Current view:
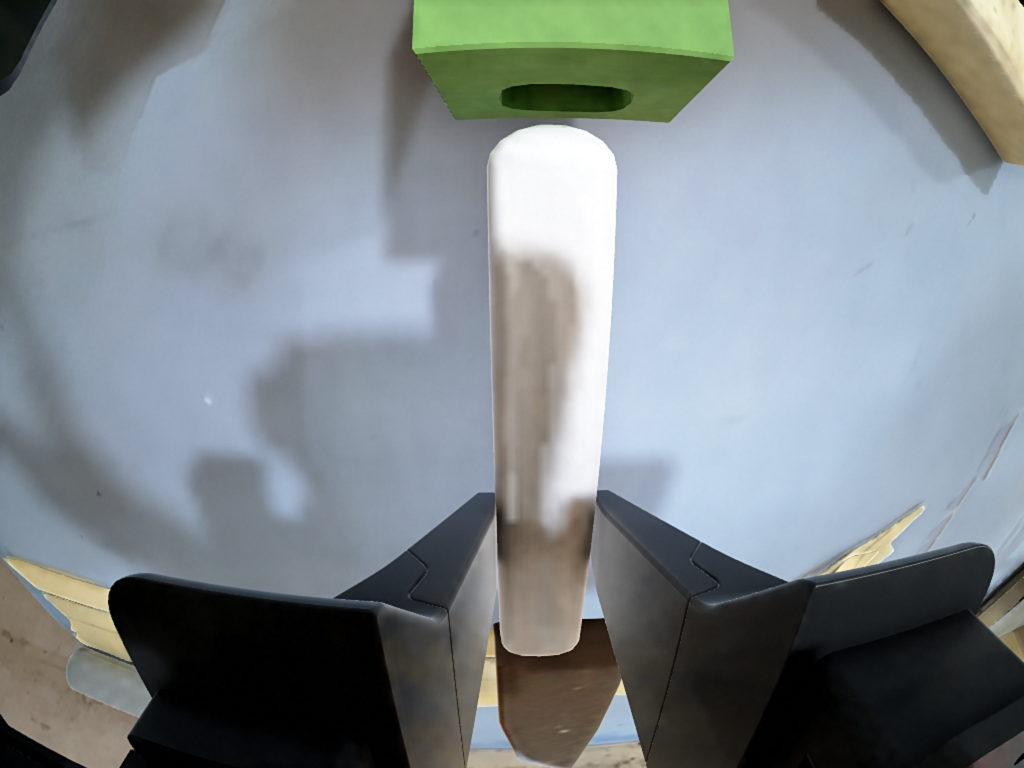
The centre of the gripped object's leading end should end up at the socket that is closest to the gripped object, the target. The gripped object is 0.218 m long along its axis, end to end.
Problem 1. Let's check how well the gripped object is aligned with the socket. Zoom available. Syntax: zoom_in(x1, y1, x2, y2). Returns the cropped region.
zoom_in(300, 20, 840, 560)
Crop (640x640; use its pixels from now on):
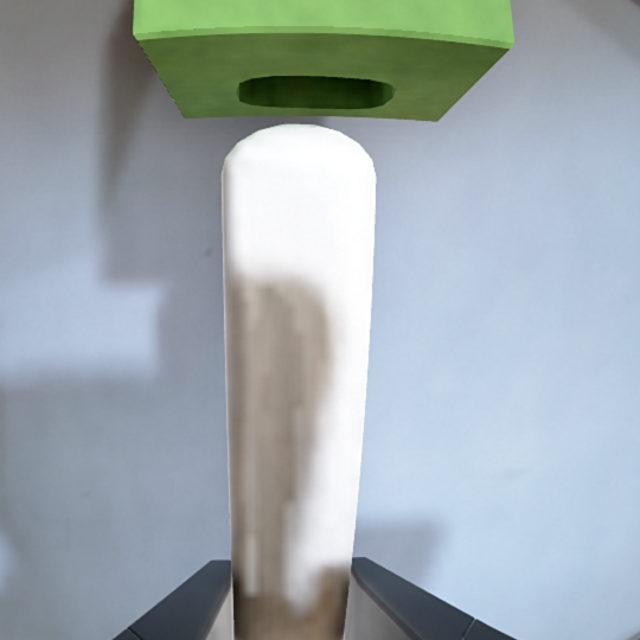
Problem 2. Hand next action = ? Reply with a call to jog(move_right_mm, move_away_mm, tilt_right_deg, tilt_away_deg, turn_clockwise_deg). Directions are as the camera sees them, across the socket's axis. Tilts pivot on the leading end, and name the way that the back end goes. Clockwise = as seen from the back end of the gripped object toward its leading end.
jog(2.3, 0.6, 1, -11, 0)
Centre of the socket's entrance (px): [315, 93]
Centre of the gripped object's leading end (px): [298, 124]
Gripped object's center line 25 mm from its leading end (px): [296, 308]
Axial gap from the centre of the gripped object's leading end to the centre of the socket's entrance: 4.6 mm
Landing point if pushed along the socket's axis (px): [297, 92]
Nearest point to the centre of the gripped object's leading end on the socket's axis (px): [316, 126]
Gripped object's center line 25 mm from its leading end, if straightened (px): [299, 313]
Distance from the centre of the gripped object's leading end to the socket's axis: 2.4 mm
